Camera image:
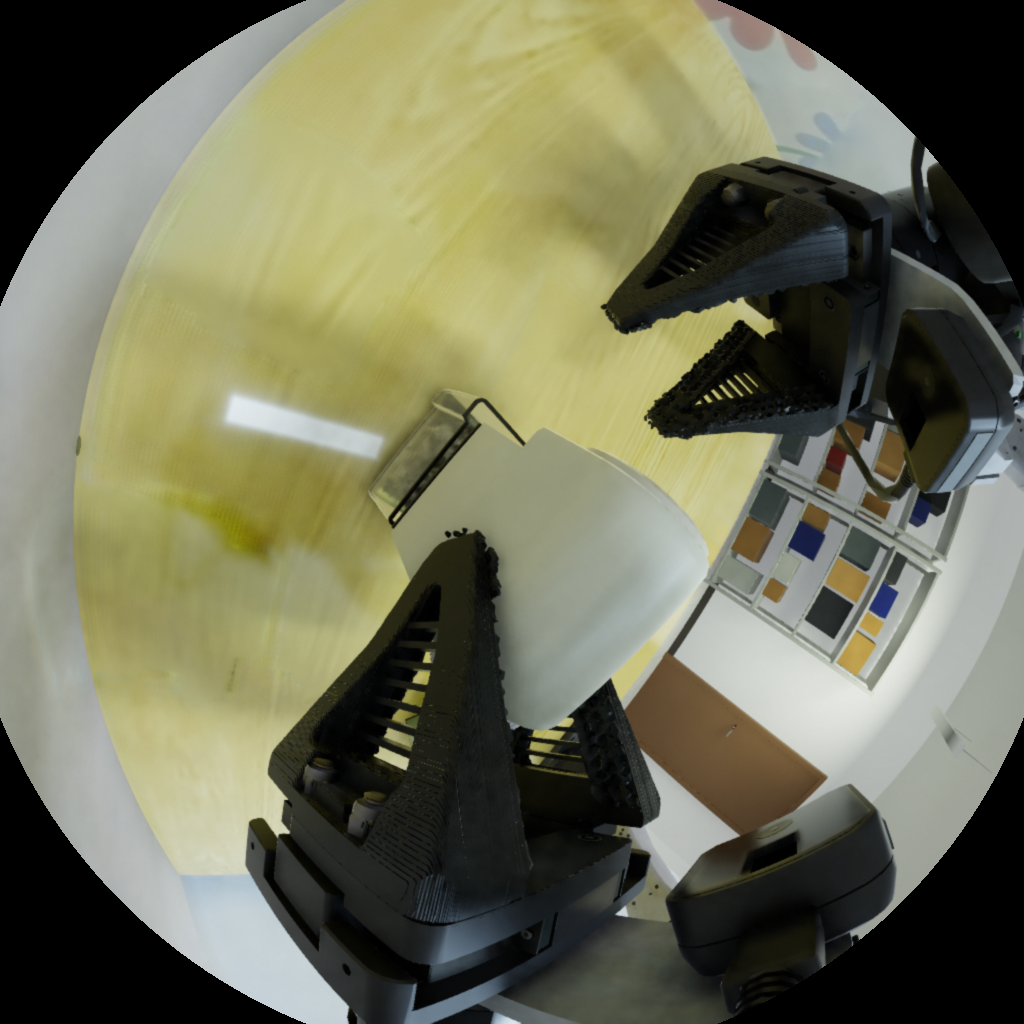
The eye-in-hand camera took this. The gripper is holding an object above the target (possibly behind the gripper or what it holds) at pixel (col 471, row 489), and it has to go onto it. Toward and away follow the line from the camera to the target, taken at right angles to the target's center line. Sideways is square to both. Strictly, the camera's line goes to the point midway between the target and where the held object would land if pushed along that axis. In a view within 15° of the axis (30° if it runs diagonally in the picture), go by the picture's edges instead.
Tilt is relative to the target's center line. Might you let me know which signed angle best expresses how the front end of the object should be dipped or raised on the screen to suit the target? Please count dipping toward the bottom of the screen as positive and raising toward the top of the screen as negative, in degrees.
+5°
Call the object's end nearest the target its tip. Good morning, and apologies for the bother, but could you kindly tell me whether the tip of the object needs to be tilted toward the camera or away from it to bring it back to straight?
Toward
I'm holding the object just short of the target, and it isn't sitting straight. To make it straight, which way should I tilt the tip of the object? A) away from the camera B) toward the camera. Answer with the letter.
B
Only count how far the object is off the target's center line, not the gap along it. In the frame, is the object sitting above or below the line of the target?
Below
